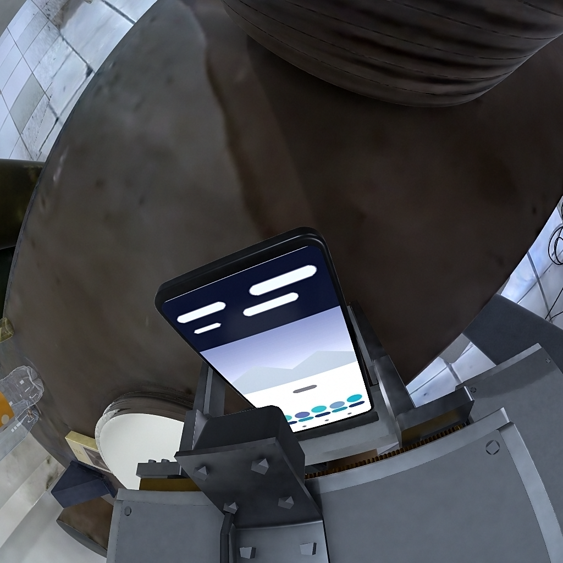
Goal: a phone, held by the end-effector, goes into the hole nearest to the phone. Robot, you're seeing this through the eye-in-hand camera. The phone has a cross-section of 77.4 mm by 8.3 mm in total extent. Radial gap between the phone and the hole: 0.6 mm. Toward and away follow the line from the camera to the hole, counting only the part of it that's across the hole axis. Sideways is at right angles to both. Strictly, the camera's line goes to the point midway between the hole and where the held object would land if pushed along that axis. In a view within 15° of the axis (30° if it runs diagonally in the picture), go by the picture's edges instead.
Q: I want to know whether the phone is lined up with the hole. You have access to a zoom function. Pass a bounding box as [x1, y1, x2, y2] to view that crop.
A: [120, 210, 430, 520]
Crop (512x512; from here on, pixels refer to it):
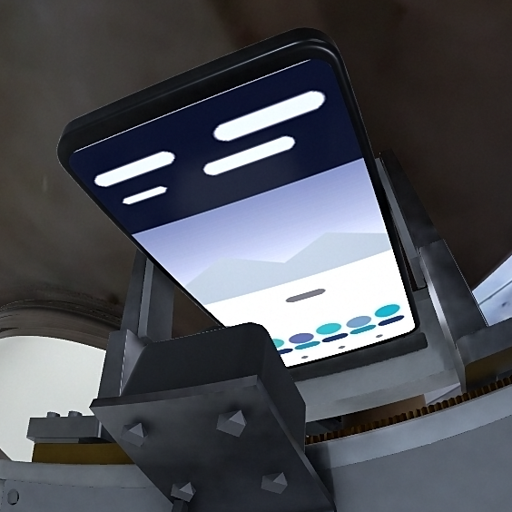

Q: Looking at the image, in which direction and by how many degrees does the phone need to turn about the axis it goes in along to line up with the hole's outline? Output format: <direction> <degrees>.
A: clockwise 2

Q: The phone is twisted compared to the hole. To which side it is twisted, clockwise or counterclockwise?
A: Counterclockwise

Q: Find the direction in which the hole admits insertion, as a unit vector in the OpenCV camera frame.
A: [0.36, 0.75, 0.55]

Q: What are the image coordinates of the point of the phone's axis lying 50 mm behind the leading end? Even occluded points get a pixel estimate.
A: (317, 308)

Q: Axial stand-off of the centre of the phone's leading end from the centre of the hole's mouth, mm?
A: 3 mm

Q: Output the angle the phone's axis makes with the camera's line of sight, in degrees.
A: 24 degrees

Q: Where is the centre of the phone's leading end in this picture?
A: (345, 347)

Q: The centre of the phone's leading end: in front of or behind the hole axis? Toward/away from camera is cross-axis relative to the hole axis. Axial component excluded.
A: behind

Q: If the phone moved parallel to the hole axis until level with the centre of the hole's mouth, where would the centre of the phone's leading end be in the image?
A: (346, 349)

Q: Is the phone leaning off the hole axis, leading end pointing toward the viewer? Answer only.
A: no

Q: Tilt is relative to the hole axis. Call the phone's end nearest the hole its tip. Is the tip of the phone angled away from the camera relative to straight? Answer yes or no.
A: yes

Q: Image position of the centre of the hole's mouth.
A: (349, 361)

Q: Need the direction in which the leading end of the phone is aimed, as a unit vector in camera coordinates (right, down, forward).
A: [0.36, 0.72, 0.60]

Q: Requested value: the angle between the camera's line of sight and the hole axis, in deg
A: 26 degrees
